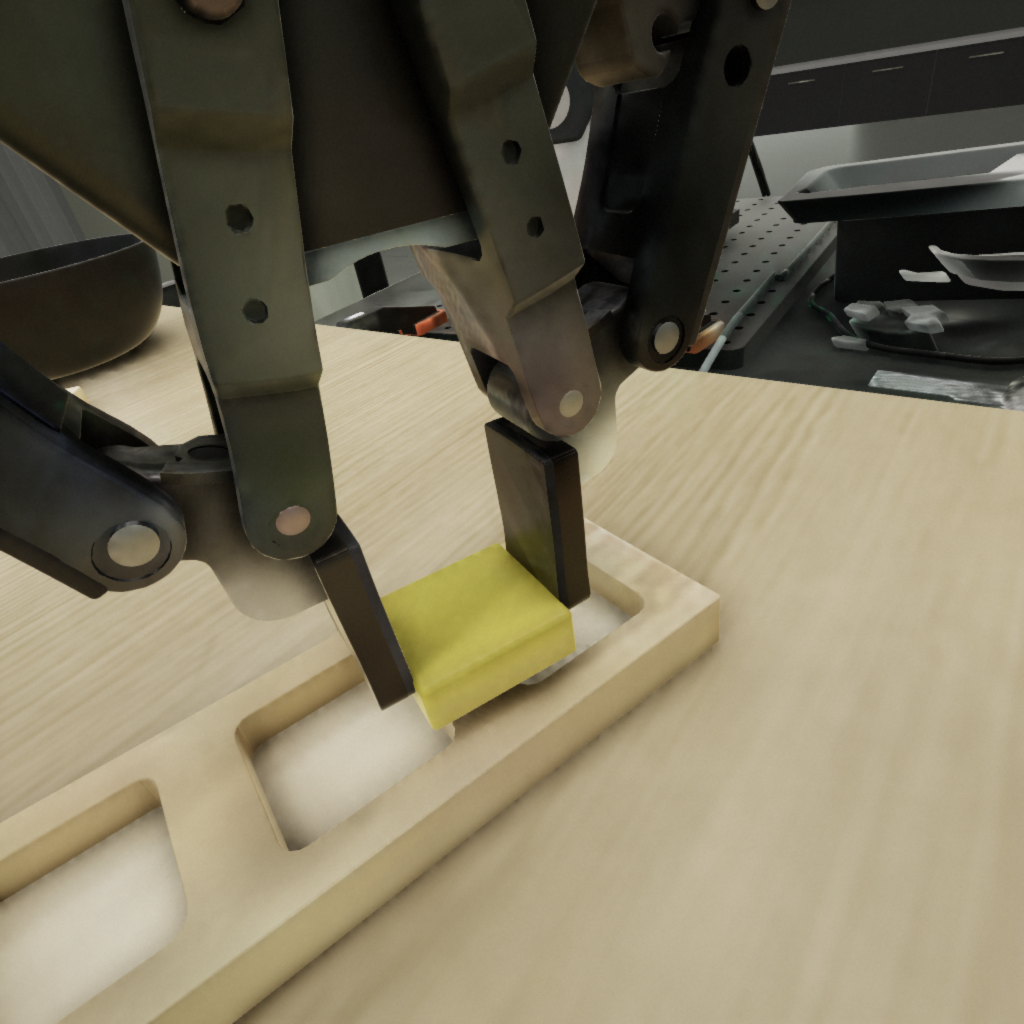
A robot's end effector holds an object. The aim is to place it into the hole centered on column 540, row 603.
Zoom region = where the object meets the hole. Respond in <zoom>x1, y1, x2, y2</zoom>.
<zoom>220, 420, 820, 1020</zoom>
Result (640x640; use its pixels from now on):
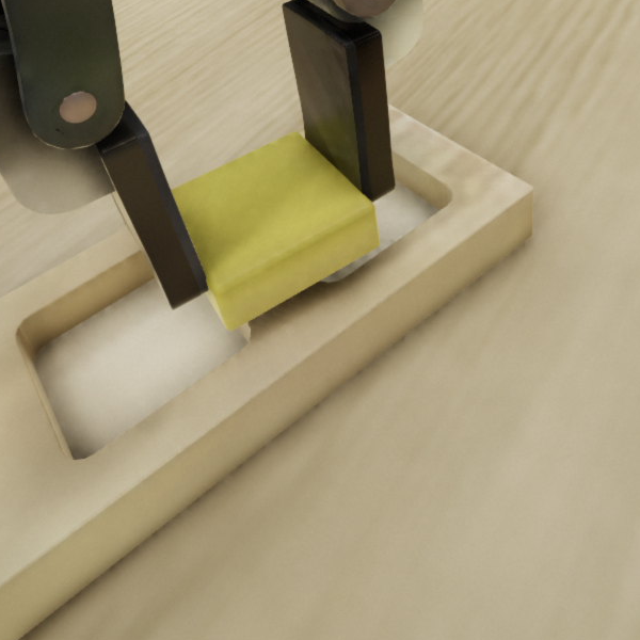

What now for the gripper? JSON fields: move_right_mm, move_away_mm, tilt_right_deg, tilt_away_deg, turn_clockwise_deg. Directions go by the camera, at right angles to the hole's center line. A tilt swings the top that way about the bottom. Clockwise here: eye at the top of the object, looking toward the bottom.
{"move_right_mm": 16.0, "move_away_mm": 14.6, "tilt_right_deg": 0, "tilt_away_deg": 0, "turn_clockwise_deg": -6}

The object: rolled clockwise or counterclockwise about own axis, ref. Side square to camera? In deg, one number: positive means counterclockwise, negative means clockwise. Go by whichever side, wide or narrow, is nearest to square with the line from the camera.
+16.8

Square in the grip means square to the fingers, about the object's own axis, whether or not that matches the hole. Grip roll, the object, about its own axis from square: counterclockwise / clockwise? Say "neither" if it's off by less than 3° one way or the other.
neither
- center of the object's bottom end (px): (271, 241)
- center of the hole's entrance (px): (342, 195)
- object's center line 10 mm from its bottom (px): (261, 203)
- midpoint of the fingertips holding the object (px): (268, 226)
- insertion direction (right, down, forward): [0.15, 0.82, 0.55]
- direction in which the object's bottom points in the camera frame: [0.15, 0.82, 0.55]
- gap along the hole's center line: 5.8 mm
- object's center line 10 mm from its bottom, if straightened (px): (261, 203)
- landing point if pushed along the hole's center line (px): (277, 261)
